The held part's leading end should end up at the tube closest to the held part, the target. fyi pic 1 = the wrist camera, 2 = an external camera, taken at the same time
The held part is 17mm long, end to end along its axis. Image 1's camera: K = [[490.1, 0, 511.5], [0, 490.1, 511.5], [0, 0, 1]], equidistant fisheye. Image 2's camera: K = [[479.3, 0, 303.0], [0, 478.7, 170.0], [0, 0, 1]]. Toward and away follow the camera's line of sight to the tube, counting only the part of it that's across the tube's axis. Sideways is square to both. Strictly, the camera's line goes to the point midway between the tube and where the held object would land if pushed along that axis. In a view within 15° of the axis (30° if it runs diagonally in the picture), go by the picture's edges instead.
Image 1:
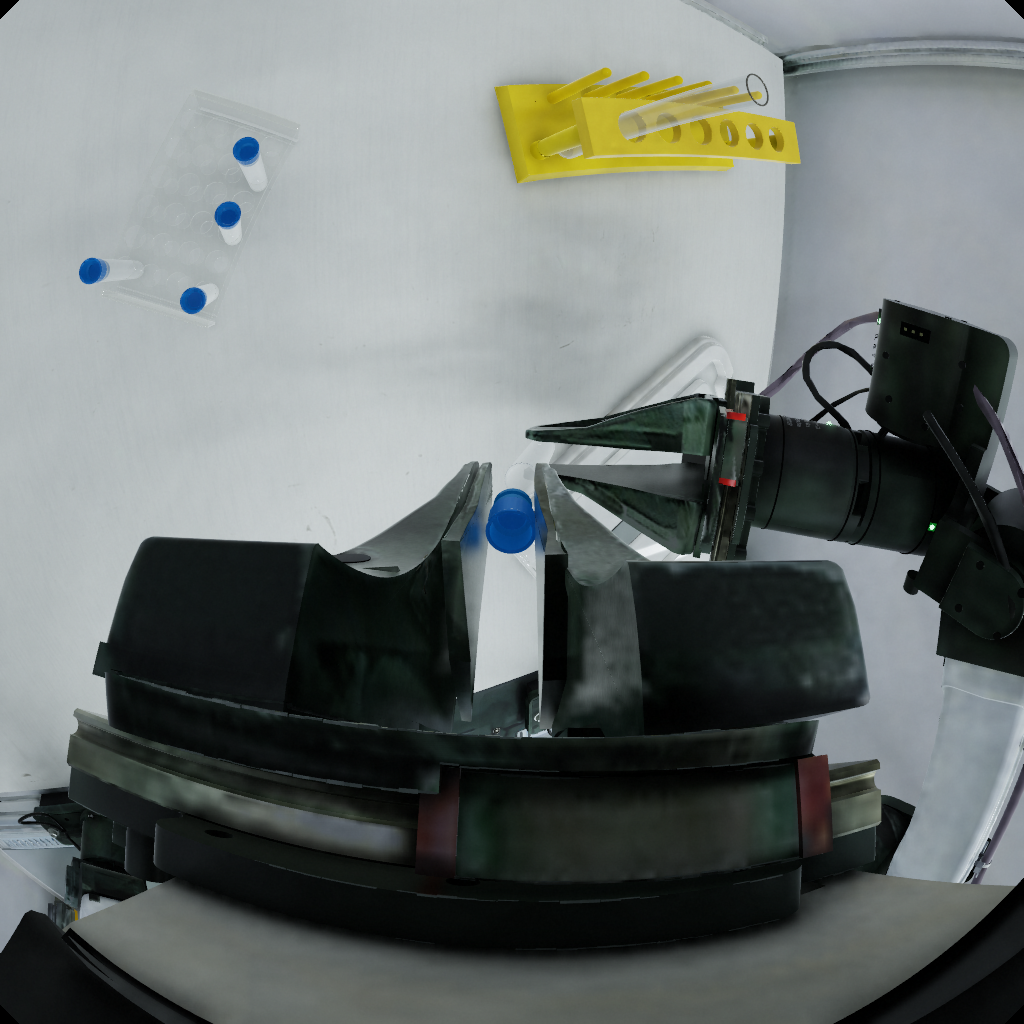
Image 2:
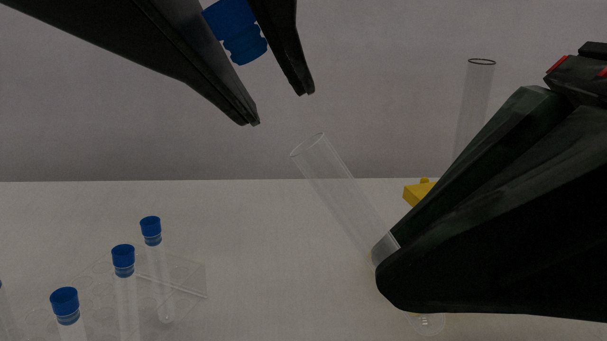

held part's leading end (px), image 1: (513, 503)
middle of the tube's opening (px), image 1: (522, 480)
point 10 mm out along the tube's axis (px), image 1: (517, 487)
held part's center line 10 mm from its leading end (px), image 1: (511, 520)
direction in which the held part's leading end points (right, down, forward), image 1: [0.04, -0.45, 0.89]
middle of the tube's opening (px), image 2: (306, 144)
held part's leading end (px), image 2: (252, 57)
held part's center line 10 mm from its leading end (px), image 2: (234, 24)
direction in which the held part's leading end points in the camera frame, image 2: [0.44, 0.79, 0.42]
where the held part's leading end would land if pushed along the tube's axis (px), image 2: (310, 141)
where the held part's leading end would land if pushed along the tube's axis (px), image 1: (526, 480)
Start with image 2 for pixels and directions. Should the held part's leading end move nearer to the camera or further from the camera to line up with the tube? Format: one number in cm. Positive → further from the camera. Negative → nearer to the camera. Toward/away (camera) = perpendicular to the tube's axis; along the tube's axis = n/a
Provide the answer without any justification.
0.0
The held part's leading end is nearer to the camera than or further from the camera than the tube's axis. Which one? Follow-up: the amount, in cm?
0.0 cm
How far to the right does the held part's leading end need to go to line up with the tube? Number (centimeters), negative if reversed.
-0.2
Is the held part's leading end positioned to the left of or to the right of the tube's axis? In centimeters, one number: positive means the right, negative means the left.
0.2
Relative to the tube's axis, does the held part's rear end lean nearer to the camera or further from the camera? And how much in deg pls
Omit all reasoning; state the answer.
10.7° nearer
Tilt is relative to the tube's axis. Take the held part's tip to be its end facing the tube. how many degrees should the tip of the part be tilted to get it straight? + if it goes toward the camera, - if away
+10.7°
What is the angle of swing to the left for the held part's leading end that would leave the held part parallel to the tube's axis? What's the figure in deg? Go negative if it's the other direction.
-5.9
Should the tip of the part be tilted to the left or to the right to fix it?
The tip should be tilted to the right.
